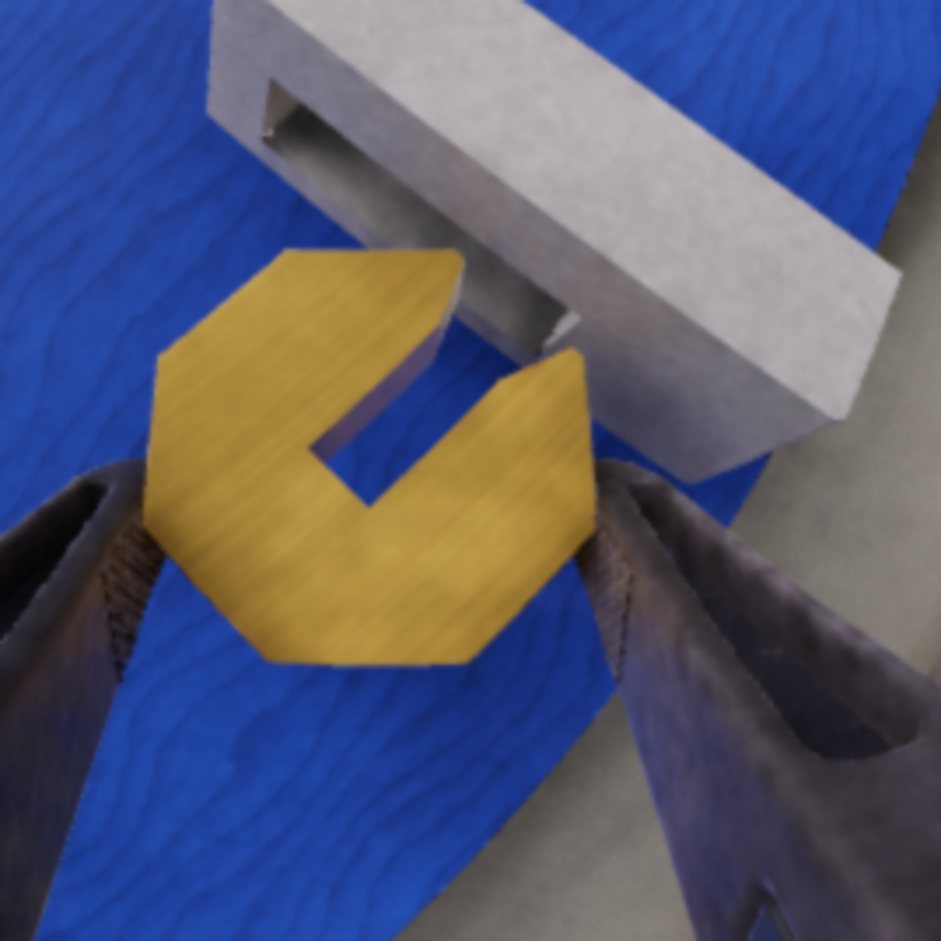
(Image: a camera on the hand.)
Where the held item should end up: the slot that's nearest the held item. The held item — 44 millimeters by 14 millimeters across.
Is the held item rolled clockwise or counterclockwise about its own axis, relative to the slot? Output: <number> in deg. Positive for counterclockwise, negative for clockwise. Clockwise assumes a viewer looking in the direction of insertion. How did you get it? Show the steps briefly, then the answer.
Across its leading end, its midline runs from (442, 263) to (582, 381)
Matched to the slot, that would run from (443, 259) to (579, 384)
So it's rolled about 8° counterclockwise
So: 8
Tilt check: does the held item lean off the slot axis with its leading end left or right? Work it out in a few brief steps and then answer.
Leading end at (511, 322)
30 mm back along its center line: (315, 511)
If it were straight, that would be at (341, 529)
The difference has a component of 28.8 px left
At about 9.74 px/mm, that's 28.8 / 9.74 = 3.0 mm
Its tail end leans asin(3.0 / 30) = 6° that way, so its leading end points right
So: Right
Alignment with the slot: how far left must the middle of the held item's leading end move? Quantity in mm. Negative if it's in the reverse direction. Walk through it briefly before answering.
Leading end at (511, 322), slot at (406, 224)
Gap along the axis ≈ 3.3 mm
Pushed straight in, it lands at (526, 301)
Its miss has a component of 142.5 px right
Scale that way ≈ 8.53 px/mm
Offset = 142.5 / 8.53 = 16.7 mm
So: 16.7
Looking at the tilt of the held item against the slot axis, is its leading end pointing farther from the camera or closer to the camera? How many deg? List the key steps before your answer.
If it were straight, the held item would be seen about 64° from end-on
It's seen about 72° from end-on
Its tail end leans 72 - 64 = 8° farther from the camera, so its leading end points closer to the camera
So: Closer, 8°
